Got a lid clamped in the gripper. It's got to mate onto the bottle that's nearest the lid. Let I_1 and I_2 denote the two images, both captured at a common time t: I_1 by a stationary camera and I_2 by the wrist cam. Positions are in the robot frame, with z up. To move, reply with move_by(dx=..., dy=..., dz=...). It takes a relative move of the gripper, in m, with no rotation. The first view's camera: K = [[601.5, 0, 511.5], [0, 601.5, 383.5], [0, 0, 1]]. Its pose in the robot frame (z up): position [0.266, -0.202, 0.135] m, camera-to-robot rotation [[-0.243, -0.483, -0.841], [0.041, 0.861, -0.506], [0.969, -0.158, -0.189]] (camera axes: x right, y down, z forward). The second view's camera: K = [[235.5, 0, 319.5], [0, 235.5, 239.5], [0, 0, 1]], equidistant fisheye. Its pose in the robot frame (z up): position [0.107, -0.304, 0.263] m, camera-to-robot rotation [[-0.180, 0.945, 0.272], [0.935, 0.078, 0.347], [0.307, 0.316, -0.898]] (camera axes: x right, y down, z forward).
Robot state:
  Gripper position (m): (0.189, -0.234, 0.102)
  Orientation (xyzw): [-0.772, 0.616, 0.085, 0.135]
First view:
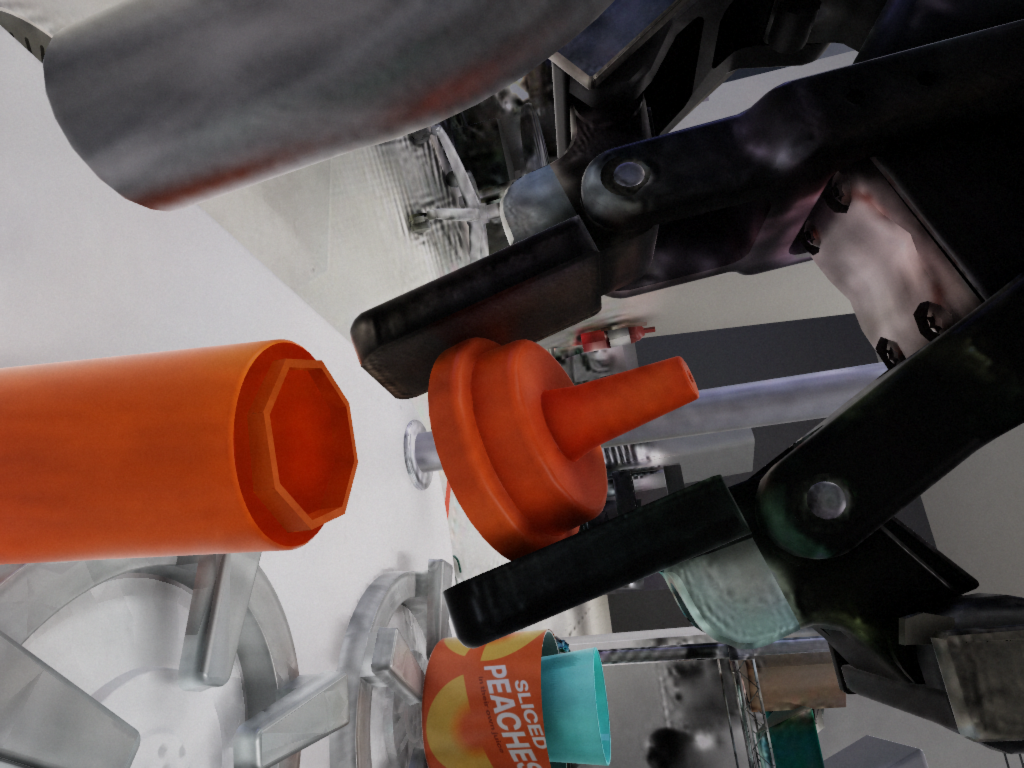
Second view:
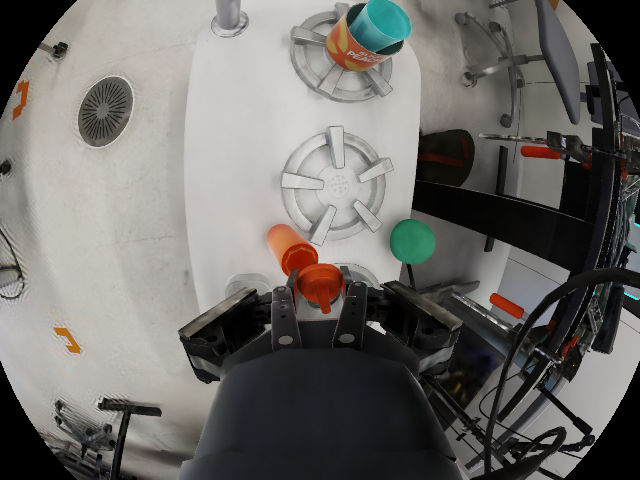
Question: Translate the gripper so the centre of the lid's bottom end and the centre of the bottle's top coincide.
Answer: move_by(dx=0.000, dy=-0.007, dz=-0.031)

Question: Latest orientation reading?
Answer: [-0.772, 0.616, 0.085, 0.135]
